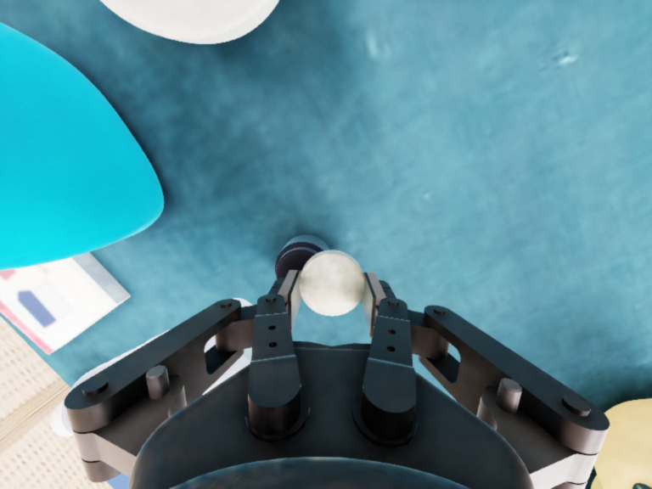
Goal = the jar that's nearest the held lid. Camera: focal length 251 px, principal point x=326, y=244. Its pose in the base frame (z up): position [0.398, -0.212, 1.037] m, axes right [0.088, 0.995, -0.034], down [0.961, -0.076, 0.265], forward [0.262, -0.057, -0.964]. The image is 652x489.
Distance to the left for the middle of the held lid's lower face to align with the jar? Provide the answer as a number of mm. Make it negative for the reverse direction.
20.3

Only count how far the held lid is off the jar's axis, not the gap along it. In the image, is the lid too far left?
No

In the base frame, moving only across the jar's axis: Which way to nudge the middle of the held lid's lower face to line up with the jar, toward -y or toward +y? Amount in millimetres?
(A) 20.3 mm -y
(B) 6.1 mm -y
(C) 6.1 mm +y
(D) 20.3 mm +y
A

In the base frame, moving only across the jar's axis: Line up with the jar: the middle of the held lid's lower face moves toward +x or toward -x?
-x

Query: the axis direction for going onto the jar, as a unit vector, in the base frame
[0.00, 0.00, -1.00]

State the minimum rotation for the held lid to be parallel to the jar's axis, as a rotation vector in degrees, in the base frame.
[1, 5, 0]

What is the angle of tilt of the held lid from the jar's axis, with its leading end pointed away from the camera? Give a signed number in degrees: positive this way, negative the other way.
4.6

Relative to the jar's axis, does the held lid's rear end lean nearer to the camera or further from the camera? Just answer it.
nearer

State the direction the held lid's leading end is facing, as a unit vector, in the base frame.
[0.08, -0.01, -1.00]

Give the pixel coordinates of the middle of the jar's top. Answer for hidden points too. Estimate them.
x=301, y=275

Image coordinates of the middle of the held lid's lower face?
x=331, y=280

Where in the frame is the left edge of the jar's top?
x=275, y=270

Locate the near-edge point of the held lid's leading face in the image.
x=337, y=250

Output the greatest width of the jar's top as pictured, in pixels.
52 px

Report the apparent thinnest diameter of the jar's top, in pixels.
47 px

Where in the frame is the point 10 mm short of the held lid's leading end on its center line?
x=331, y=285

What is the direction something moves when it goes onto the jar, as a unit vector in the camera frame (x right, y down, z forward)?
[0.03, -0.27, 0.96]

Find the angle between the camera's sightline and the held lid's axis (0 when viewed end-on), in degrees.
18.8°

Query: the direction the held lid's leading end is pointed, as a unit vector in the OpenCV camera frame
[0.03, -0.19, 0.98]

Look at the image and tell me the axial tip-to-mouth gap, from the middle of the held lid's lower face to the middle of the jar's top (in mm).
5.4 mm

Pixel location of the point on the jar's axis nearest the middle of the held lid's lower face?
x=300, y=278

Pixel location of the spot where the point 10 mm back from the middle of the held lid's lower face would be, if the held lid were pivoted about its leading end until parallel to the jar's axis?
x=331, y=286

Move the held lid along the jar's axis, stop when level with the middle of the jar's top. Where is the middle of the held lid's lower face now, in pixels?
x=331, y=276

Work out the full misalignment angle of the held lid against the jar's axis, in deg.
4.7°
